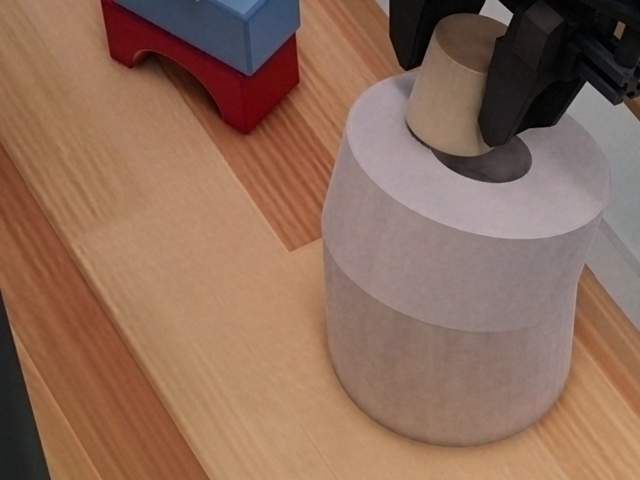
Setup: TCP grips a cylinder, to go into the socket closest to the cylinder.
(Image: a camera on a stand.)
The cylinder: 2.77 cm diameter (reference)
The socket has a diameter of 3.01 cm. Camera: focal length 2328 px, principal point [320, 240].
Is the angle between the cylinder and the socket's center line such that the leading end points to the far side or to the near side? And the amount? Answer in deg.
Far side, 2°
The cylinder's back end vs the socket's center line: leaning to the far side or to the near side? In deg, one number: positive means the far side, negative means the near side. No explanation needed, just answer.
-2
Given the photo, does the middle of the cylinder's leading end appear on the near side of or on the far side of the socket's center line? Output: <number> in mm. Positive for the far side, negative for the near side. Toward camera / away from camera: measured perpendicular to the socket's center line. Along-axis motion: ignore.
+5.5
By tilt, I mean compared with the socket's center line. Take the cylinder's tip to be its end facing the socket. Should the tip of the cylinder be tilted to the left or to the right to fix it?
The tip should be tilted to the right.
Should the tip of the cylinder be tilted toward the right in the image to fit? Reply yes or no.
yes
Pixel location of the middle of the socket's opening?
[480, 149]
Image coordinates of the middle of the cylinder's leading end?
[451, 125]
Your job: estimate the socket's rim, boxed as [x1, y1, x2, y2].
[428, 117, 531, 183]
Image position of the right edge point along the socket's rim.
[531, 165]
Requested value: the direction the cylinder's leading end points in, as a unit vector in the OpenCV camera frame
[-0.25, 0.72, 0.64]
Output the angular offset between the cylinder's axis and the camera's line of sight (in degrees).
54°
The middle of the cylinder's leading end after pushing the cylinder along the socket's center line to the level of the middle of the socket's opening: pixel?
[450, 128]
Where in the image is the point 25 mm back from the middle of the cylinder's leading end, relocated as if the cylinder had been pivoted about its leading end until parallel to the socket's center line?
[473, 53]
